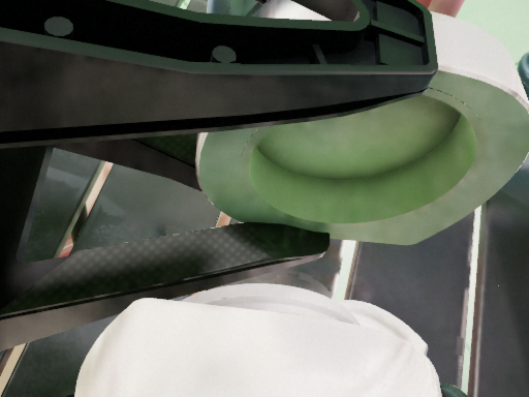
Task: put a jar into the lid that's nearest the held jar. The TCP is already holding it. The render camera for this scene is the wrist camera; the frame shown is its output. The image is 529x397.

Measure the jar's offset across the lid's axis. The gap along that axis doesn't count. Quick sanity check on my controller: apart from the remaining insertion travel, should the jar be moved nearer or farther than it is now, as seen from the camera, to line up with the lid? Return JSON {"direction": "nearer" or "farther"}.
{"direction": "nearer"}
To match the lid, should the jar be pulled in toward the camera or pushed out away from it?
Pulled in
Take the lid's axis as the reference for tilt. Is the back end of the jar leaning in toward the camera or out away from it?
toward
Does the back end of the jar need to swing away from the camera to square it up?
Yes
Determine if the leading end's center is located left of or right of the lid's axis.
left
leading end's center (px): (256, 347)
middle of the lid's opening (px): (361, 167)
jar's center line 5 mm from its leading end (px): (256, 374)
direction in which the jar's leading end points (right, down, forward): [-0.02, -0.72, 0.69]
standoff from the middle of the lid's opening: 0.0254 m
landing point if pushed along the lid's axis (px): (252, 216)
